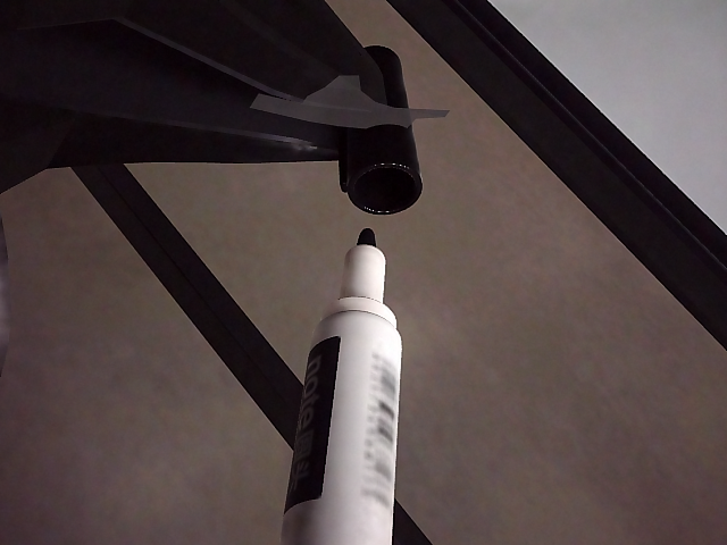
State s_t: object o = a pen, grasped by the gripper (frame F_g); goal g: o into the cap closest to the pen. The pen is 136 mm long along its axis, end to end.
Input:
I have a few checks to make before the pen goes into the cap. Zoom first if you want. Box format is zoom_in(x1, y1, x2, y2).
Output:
zoom_in(240, 120, 490, 370)
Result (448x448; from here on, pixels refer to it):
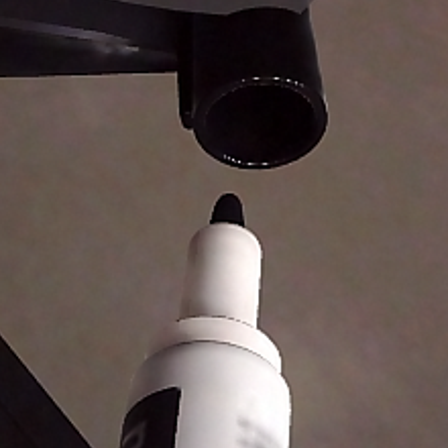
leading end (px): [230, 196]
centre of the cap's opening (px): [260, 125]
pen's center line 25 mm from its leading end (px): [211, 379]
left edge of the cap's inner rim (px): [204, 130]
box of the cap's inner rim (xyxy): [205, 86, 316, 163]
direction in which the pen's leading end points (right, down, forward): [0.07, -0.71, 0.70]
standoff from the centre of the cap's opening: 7.2 mm
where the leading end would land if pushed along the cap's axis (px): [226, 145]
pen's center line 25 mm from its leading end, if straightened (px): [243, 398]
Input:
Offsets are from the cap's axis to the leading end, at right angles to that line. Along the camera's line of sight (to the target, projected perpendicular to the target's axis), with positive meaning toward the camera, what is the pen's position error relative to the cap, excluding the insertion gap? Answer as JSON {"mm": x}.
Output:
{"mm": -2.7}
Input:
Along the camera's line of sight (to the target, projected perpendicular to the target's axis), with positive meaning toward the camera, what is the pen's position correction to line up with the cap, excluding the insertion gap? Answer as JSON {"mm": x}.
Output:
{"mm": 2.7}
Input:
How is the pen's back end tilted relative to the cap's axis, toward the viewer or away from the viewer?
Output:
toward
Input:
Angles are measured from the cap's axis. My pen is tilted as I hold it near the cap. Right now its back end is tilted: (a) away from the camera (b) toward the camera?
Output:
b
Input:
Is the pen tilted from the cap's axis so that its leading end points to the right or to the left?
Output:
right
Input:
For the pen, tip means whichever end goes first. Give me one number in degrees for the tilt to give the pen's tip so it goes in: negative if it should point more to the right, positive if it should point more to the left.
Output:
+7°
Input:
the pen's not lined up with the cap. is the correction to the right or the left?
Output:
to the right
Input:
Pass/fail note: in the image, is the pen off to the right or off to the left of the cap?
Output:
Off to the left
